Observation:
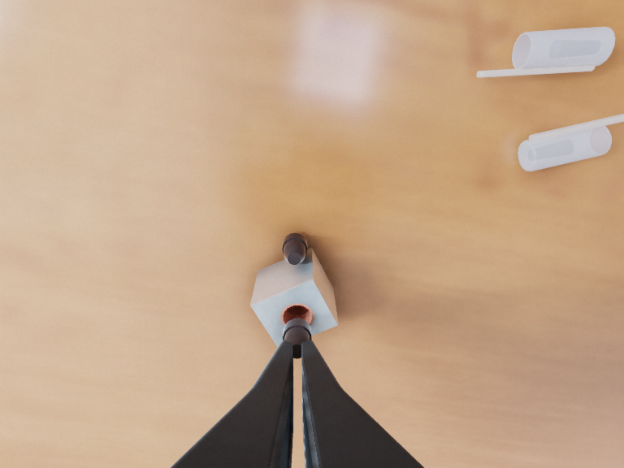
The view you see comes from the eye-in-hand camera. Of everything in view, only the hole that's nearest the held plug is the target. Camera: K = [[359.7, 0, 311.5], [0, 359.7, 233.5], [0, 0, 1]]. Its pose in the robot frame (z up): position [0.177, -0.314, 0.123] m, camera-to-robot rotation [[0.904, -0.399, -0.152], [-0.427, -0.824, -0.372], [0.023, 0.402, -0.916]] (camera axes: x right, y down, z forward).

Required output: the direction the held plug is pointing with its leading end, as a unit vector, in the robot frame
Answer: [-0.08, -0.14, -0.99]
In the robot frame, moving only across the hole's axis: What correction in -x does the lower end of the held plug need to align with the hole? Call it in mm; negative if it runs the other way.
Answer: -1
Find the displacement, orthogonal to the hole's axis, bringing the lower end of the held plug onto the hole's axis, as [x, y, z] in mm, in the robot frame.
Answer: [0.7, 1.5, 0.0]
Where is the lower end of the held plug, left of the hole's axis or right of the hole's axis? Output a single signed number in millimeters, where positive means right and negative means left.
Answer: 0
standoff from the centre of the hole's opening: 4 mm
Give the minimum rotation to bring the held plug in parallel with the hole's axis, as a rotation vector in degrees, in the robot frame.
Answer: [8, -5, 0]
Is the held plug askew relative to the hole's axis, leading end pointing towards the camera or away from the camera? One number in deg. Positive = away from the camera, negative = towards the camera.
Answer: +9
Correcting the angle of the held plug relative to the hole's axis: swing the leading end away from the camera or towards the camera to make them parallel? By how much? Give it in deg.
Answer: towards, 9 deg
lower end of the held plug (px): (297, 329)
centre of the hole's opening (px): (297, 317)
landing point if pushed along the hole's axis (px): (297, 321)
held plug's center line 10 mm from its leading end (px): (297, 346)
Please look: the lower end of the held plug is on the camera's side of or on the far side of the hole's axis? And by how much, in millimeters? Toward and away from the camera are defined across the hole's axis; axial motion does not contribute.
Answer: far side, 2 mm
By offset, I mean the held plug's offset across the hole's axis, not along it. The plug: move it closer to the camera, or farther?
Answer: Closer
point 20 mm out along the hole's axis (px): (296, 360)
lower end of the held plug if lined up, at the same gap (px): (297, 325)
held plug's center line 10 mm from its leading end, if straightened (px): (296, 350)
